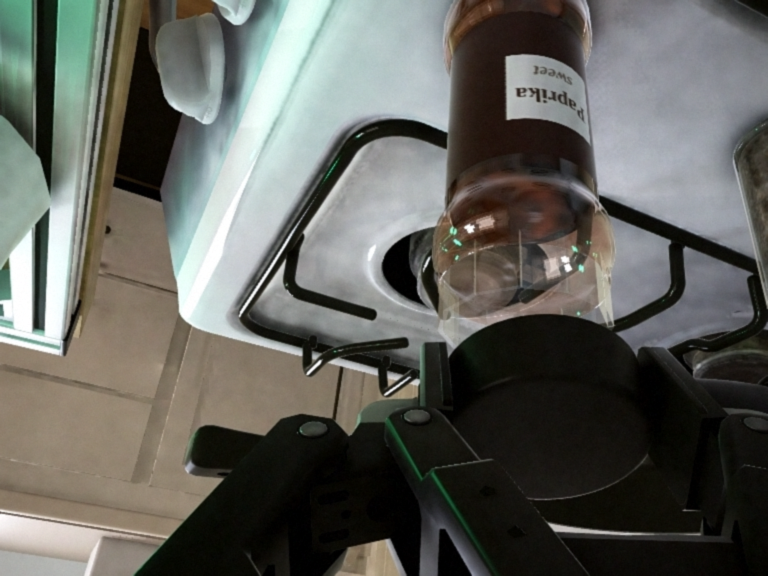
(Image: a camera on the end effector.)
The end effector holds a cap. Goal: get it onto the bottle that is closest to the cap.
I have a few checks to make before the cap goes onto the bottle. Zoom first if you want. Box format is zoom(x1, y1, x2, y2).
zoom(330, 200, 640, 510)
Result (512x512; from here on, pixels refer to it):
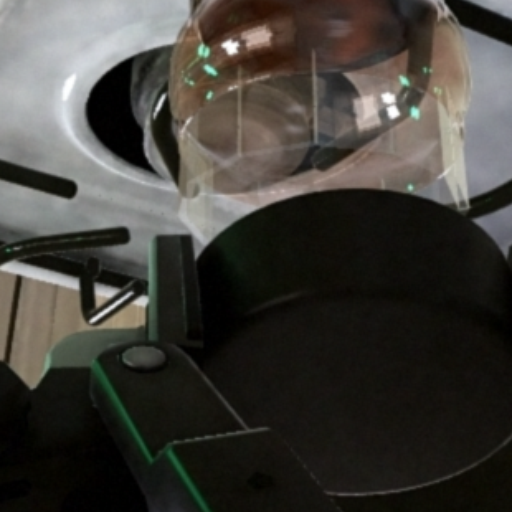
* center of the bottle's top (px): (319, 212)
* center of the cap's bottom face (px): (343, 303)
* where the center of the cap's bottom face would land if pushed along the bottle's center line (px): (341, 237)
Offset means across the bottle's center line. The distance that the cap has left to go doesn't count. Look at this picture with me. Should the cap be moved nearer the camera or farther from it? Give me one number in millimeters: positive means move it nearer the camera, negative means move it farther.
+9 mm
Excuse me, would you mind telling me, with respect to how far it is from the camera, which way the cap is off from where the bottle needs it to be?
Too far from the camera
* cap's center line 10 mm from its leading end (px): (350, 354)
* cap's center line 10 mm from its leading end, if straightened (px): (346, 365)
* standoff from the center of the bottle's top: 11 mm
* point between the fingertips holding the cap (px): (341, 289)
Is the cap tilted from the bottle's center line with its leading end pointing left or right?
left
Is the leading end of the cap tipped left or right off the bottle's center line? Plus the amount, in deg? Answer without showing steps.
4 deg left
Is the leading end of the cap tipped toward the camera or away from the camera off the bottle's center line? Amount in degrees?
18 deg away
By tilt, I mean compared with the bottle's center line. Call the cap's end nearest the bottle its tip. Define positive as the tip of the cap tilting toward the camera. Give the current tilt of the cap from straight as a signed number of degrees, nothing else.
-18
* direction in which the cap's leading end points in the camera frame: [0.08, -0.66, 0.75]
